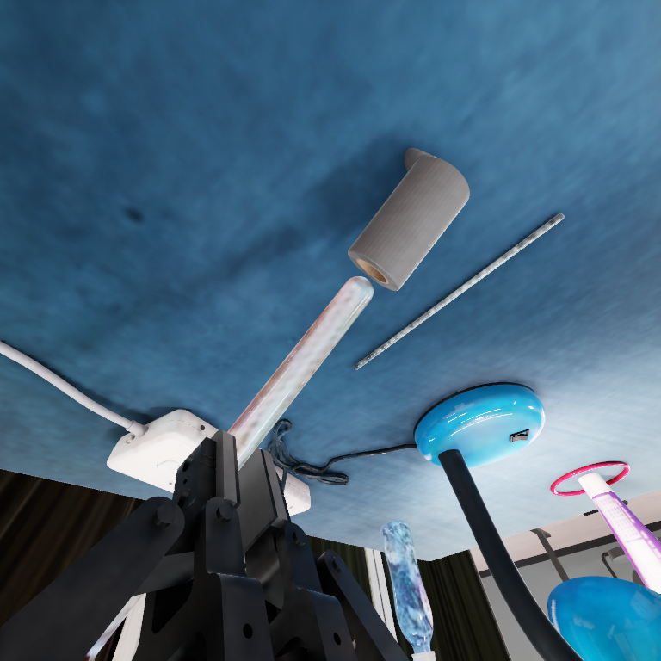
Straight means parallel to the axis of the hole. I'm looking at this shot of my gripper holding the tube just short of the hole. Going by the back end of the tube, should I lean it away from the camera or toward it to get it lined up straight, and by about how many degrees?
Away from the camera, 8°
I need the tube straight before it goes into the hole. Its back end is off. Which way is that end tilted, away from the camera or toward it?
Toward the camera.
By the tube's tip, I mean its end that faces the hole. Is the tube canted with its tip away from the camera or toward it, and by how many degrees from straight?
Tip away from the camera, 8°
